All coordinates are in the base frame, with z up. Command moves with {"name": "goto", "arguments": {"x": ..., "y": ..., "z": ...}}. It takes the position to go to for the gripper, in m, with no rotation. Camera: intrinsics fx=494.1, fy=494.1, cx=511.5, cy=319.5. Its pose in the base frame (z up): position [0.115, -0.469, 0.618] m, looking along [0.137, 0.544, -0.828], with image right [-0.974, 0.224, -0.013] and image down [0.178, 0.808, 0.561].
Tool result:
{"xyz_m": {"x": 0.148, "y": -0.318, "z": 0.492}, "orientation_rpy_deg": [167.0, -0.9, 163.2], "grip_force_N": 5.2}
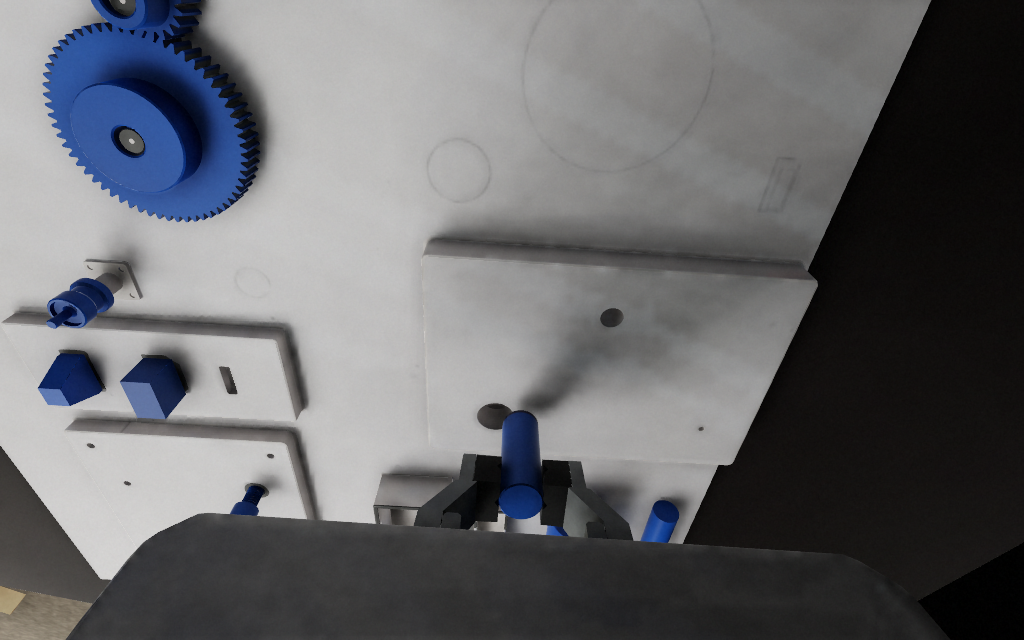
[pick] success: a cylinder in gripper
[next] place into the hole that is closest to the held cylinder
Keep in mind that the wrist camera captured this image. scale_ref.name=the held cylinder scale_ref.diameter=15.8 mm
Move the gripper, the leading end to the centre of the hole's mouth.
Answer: {"name": "goto", "arguments": {"x": 0.160, "y": -0.317, "z": 0.484}}
